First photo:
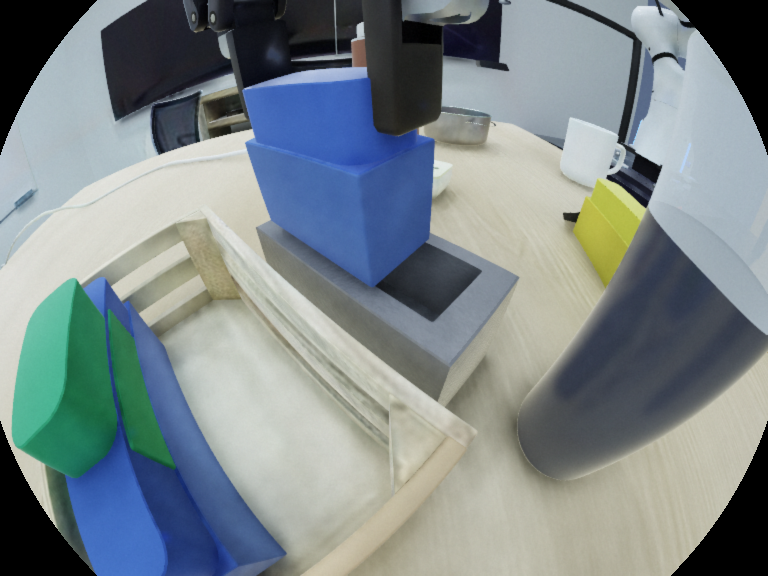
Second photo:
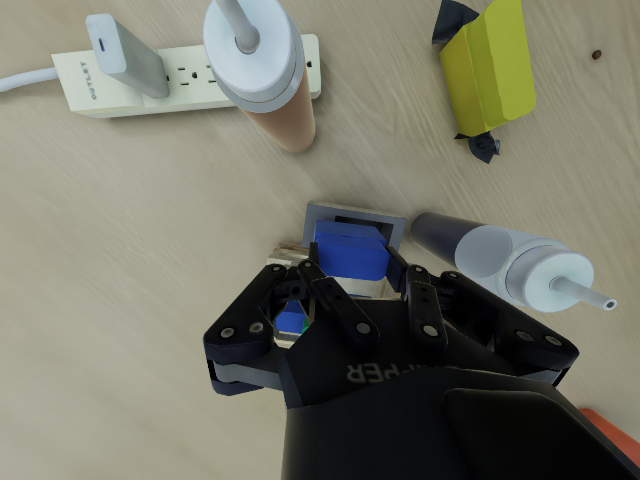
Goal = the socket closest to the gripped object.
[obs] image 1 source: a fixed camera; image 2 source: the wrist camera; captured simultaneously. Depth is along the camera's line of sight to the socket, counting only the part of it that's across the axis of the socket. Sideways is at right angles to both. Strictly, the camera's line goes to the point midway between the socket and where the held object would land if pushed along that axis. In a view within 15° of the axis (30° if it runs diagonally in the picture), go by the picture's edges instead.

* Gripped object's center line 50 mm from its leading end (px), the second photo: (350,258)
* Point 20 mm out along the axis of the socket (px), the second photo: (365,238)
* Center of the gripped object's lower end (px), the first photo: (341,226)
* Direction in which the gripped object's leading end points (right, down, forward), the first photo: [0.05, 0.64, 0.76]
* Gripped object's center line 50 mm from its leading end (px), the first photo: (319,99)
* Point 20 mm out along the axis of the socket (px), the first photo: (388,205)
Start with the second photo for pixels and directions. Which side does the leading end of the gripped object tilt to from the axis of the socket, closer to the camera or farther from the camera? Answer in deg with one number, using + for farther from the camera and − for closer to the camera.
-6.6
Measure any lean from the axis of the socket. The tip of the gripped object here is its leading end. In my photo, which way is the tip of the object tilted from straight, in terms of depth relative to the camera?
Toward the camera
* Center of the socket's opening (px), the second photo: (361,234)
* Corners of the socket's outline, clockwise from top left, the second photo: (335,215), (394,224), (387,251), (330,243)
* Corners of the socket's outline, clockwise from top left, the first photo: (305,241), (360,212), (483,270), (432,322)
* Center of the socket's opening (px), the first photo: (388,253)
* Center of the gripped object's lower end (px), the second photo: (343,236)
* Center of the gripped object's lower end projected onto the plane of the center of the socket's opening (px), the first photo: (342,239)
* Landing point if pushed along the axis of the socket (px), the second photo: (342,235)
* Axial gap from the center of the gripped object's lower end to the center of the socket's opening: 6.1 mm
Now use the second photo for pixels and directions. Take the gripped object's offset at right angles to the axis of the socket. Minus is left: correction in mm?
18.7 mm
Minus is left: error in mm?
-18.7 mm
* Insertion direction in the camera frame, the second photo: [0.01, -0.26, 0.96]
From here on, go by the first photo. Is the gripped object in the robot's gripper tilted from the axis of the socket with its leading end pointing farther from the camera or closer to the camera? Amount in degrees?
Farther, 6.2°
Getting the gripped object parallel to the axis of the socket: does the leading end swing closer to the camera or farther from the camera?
Closer
